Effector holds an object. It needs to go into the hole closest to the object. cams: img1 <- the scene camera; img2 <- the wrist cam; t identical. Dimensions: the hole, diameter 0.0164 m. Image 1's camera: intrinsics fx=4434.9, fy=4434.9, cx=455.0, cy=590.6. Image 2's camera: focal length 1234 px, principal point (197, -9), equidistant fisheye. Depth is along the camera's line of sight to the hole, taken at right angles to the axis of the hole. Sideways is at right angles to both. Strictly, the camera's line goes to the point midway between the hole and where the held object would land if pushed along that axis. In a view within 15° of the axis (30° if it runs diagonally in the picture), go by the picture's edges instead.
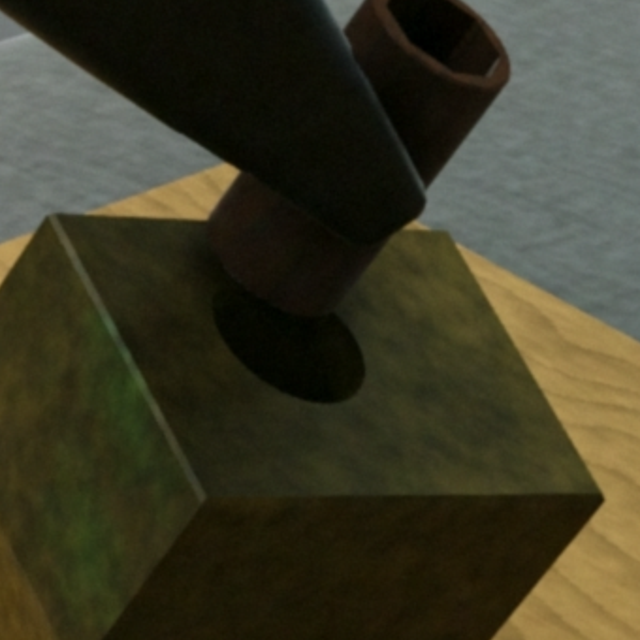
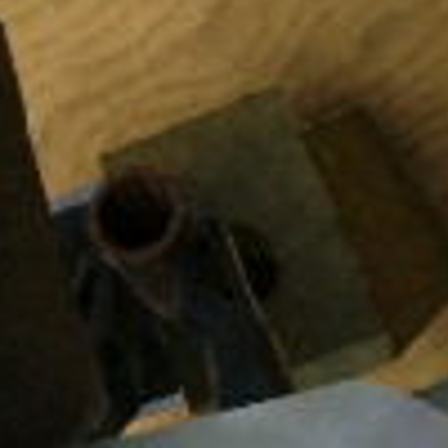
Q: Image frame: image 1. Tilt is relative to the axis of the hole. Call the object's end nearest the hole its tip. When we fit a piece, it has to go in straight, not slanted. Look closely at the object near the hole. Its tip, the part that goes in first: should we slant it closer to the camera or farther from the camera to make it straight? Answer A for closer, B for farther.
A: B
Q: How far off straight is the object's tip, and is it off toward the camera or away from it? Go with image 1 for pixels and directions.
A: 4°, toward the camera
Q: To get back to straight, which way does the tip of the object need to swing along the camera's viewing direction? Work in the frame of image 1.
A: Away from the camera
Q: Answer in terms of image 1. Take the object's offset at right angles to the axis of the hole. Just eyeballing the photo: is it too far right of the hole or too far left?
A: It's too far left.
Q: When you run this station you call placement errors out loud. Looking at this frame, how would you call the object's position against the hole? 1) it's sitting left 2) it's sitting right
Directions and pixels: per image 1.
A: 1
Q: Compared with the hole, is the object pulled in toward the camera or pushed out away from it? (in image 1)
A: Pushed out
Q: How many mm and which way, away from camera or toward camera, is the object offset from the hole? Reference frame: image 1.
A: 5.5 mm away from the camera.
